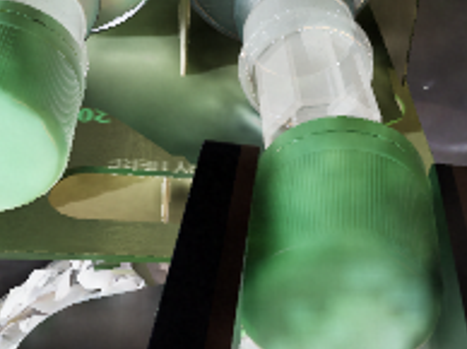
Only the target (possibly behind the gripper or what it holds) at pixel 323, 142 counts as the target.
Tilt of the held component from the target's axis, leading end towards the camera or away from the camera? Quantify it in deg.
Away, 6 degrees
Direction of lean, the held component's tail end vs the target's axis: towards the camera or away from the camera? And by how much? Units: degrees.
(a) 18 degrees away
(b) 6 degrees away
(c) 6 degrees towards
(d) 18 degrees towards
c
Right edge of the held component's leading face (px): [427, 172]
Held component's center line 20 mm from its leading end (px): [340, 296]
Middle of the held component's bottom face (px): [341, 184]
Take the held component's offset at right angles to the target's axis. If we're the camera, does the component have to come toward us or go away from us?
away from us
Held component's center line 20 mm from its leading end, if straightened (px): [369, 301]
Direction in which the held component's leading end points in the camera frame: [-0.03, -0.54, 0.84]
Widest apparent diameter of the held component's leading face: 172 px
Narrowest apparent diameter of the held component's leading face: 129 px
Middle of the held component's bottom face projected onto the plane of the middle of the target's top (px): [326, 119]
